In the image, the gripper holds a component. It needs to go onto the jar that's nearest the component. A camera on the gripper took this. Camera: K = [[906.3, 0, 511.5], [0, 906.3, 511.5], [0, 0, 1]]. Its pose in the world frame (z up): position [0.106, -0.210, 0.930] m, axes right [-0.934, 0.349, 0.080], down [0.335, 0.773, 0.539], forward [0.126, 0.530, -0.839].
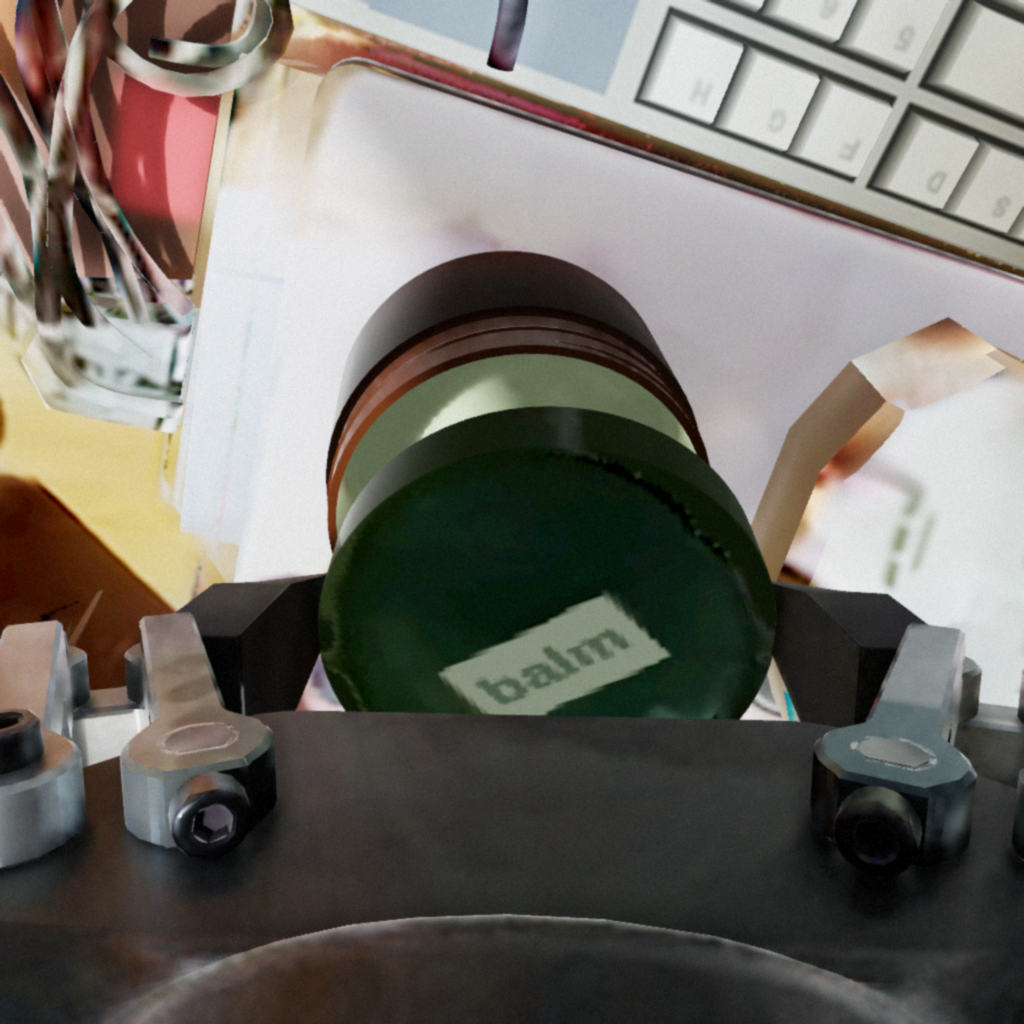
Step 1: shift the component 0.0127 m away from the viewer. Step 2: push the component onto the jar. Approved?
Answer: No. That move goes the wrong way. Swing the component's back end 5.0° to the right, pivoting on its leading end. Move the component 0.0127 m toward the viewer. Then slide it straight on.
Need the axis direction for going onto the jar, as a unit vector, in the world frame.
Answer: [0.00, 0.00, -1.00]
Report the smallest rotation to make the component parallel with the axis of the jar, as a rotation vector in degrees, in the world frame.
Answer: [-2, -5, 0]
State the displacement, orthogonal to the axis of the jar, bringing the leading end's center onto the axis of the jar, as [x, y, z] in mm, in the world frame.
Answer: [-0.9, -12.8, 0.0]
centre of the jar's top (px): [522, 526]
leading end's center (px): [544, 597]
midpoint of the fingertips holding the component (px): [547, 588]
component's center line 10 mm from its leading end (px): [545, 631]
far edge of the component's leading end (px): [569, 745]
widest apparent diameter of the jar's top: 386 px
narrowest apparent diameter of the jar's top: 321 px
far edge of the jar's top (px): [547, 668]
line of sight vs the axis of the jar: 34.0°
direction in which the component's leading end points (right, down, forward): [0.01, -0.54, 0.84]
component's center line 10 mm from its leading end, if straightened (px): [550, 631]
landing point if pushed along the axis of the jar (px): [540, 577]
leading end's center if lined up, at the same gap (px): [526, 545]
